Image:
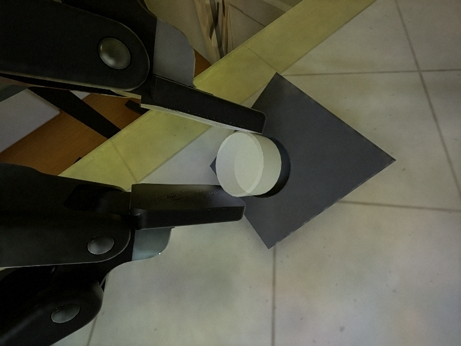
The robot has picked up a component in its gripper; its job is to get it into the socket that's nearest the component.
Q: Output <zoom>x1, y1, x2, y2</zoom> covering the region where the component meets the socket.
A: <zoom>200, 120, 330, 250</zoom>
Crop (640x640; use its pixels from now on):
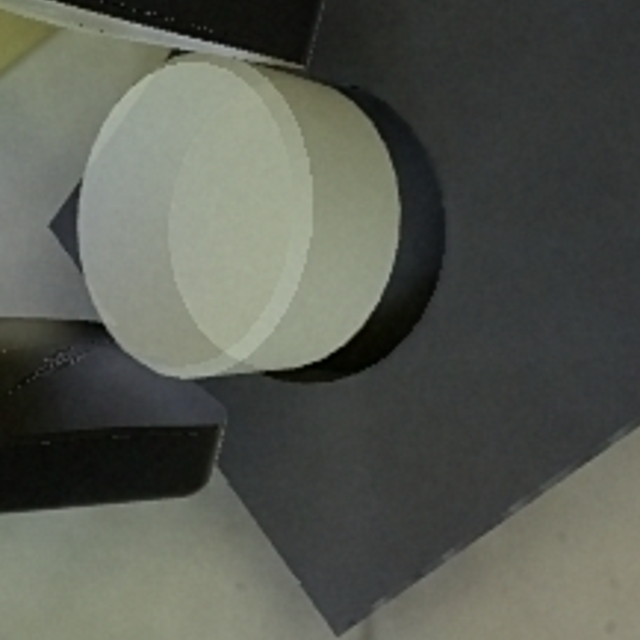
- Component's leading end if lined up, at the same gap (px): (267, 231)

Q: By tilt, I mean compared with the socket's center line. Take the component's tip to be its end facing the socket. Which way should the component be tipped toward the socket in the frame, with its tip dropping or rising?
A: rising

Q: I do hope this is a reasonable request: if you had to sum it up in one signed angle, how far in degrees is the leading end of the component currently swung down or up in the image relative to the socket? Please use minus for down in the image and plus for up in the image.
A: -4°
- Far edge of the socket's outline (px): (170, 232)
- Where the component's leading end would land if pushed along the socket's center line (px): (294, 223)
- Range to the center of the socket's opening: 8.2 cm
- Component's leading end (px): (269, 223)

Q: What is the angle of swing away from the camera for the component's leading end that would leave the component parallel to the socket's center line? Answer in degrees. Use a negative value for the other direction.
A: 9

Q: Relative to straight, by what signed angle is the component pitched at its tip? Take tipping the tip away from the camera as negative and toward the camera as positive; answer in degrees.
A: +9°
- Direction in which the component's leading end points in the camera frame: [0.73, 0.03, 0.69]
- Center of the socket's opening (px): (292, 231)
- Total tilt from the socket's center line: 9 deg
